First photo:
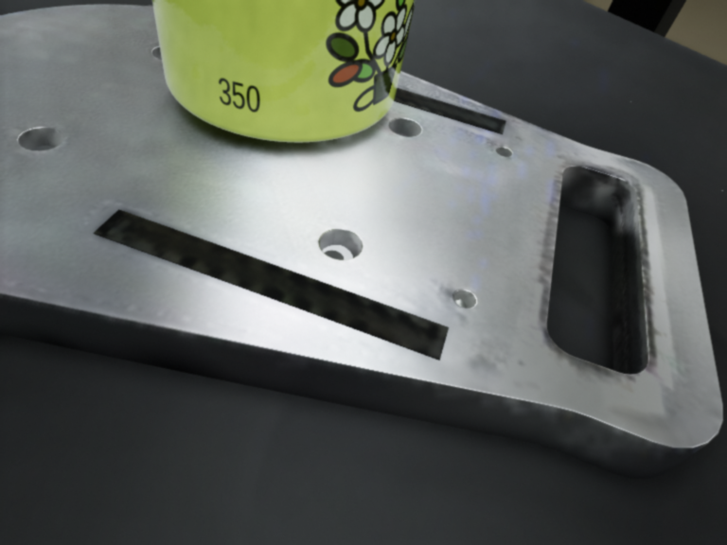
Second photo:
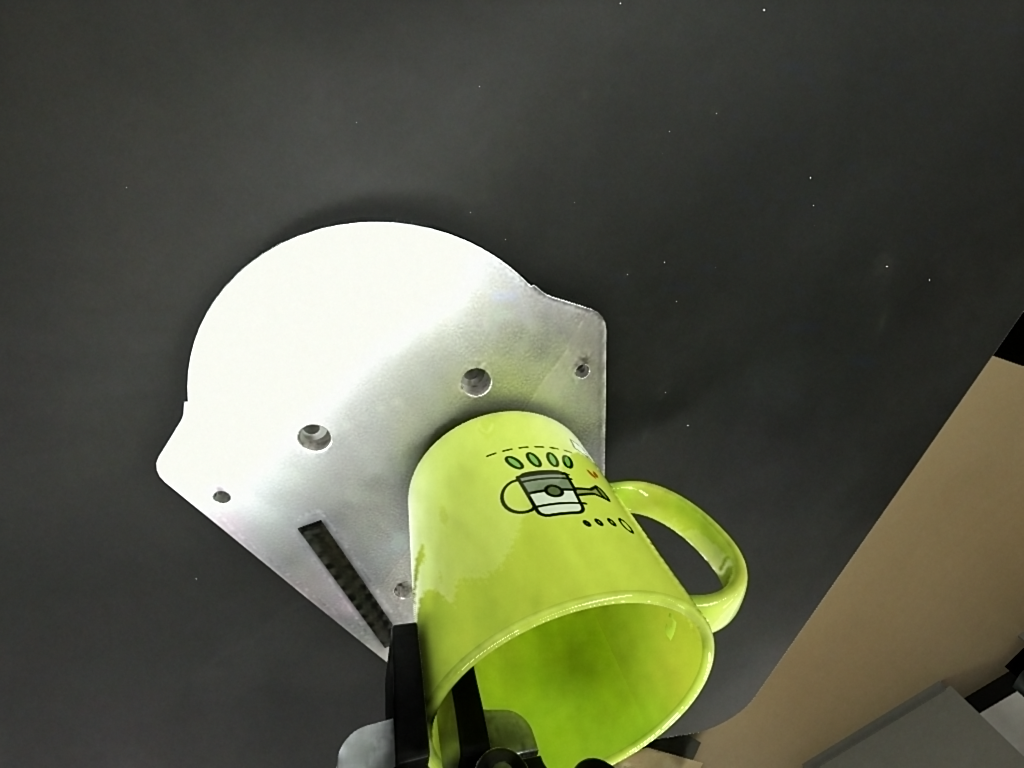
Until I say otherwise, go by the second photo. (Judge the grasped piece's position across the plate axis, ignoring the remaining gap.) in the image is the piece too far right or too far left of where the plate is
too far right

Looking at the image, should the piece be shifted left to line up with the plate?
Yes

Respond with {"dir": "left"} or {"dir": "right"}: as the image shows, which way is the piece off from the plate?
{"dir": "right"}

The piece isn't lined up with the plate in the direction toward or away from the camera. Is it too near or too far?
Too near

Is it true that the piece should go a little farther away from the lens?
Yes

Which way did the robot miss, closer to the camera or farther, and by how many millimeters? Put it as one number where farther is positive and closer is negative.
-18.4 mm
